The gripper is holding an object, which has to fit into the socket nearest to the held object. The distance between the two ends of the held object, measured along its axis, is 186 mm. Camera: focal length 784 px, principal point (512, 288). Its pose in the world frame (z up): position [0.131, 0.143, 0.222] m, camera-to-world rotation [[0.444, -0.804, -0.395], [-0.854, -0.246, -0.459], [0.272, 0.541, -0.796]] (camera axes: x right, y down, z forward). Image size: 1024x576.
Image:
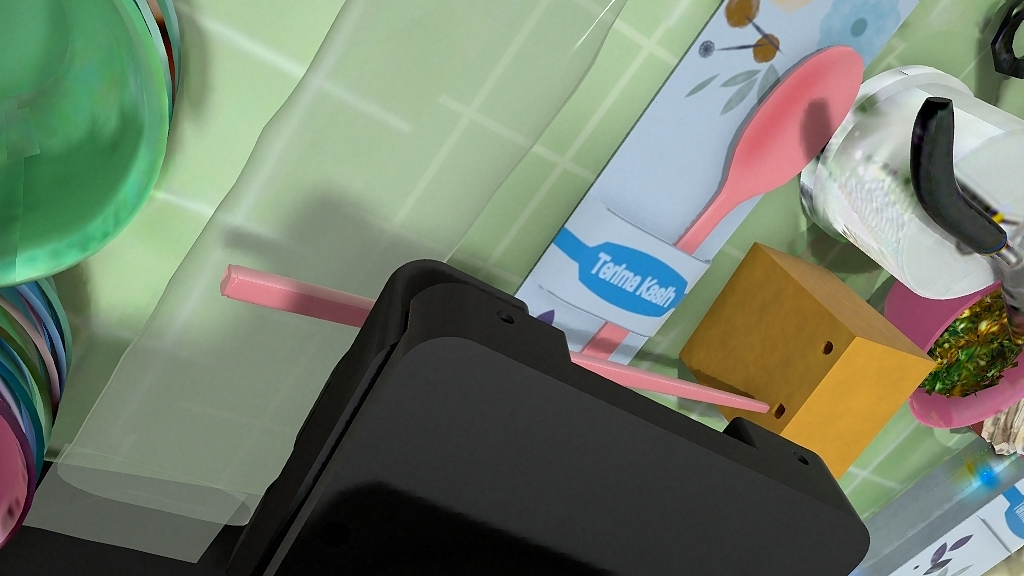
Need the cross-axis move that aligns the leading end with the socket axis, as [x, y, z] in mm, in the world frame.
[1.9, 0.0, 2.9]
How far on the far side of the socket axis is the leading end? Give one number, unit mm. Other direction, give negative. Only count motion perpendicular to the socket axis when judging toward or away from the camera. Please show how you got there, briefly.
Leading end at (765, 407), socket at (778, 410)
Gap along the axis ≈ 2.9 mm
Pushed straight in, it lands at (770, 409)
Its miss has a component of 7.9 px to the far side
Scale that way ≈ 2.27 px/mm
Offset = 7.9 / 2.27 = 3.5 mm
So: 3.5
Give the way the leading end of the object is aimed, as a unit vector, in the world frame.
[-0.06, -0.99, -0.12]
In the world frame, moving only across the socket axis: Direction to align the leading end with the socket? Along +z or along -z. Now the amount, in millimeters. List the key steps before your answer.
Move toward the bottom of the picture ≈ -0.2 mm, along [-0.86, 0.00, 0.51]
Move to the far side ≈ -3.5 mm, along [-0.51, 0.00, -0.86]
z: -0.2 × 0.51 + -3.5 × -0.86 = 2.9 mm
So: +z, 2.9 mm
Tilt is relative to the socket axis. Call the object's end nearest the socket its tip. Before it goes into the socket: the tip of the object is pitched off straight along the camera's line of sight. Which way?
Away from the lens
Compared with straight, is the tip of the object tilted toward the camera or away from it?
The tip is tilted 8° away from the camera.
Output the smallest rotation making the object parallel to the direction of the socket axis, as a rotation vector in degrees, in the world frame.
[-7, 0, 4]
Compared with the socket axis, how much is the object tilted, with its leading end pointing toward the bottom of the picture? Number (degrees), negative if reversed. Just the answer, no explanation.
0
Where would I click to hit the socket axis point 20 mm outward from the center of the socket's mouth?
(736, 400)
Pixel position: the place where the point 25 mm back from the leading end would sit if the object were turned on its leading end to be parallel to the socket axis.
(711, 394)
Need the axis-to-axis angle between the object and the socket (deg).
8°
